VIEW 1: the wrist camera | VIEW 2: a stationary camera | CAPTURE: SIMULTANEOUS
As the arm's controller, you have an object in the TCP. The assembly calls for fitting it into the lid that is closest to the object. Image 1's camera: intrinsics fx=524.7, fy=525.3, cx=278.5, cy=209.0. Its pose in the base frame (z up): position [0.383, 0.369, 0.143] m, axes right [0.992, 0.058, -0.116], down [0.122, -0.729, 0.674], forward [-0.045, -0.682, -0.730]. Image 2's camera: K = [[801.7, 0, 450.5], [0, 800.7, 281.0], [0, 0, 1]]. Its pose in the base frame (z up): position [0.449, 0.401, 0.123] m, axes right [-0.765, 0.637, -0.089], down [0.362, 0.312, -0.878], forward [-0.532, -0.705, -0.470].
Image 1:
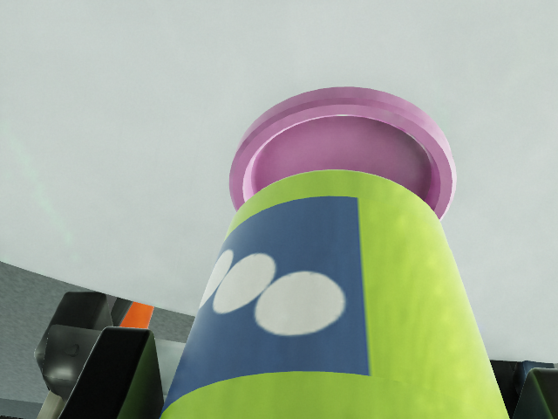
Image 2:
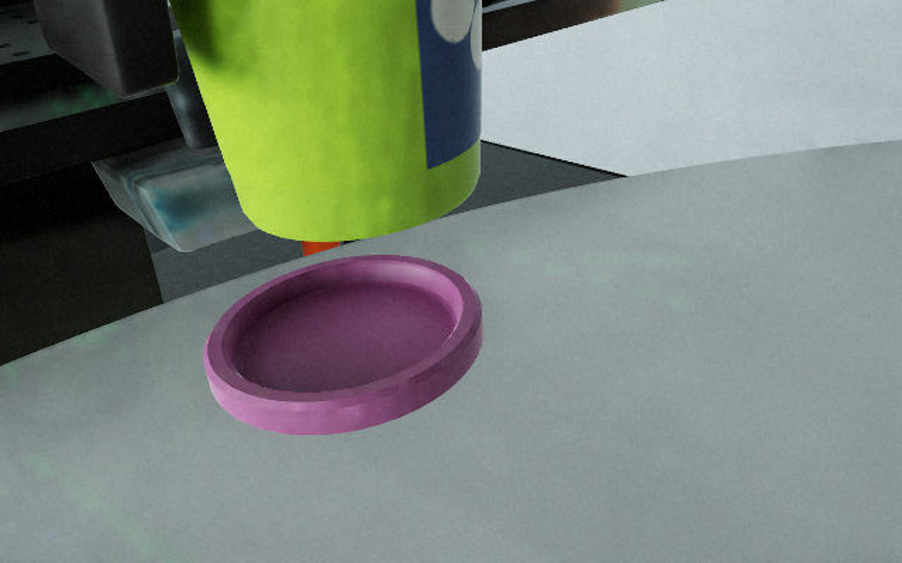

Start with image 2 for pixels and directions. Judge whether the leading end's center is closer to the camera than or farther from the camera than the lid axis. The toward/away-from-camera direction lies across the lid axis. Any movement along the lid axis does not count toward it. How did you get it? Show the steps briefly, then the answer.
Image 2: leading end at (363, 190), lid at (343, 317)
Image 1: leading end at (332, 246), lid at (338, 195)
Let g be the gap along the axis, d the offset away from image 2's camera, and s the offset to the right in image 2
s ≈ 6.5 mm
In image 2 it looks 18.4 mm out along the axis: 0.87 g + 0.49 d - 0.01 s = 18.4
In image 1 it looks -0.6 mm across the axis (right is positive): -0.58 d - 0.82 s = -0.6
Solving: g = 25.8 mm, d = -8.2 mm
=> closer
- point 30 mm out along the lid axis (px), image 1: (333, 302)
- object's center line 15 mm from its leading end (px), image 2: (349, 93)
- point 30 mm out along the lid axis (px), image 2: (314, 154)
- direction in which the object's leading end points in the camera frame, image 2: [0.09, 0.88, 0.47]
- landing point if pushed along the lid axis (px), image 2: (385, 334)
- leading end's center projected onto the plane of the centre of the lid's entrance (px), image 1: (337, 157)
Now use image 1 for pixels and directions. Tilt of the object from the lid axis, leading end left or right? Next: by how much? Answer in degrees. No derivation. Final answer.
0 degrees
